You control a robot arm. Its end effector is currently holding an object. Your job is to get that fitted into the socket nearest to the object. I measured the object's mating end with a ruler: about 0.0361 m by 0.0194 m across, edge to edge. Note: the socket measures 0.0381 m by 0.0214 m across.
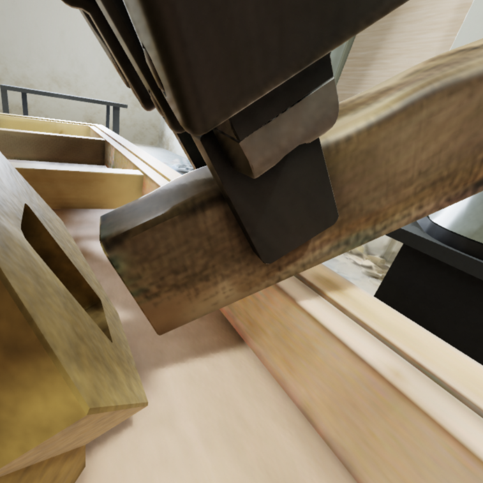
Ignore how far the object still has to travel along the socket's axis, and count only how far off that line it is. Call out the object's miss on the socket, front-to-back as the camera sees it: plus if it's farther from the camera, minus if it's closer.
+8.5 mm
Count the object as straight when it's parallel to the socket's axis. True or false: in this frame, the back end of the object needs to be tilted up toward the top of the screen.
True
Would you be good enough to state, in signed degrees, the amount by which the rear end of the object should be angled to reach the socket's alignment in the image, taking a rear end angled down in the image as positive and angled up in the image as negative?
-5°
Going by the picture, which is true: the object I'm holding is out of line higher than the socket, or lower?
lower
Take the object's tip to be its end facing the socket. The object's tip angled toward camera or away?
away
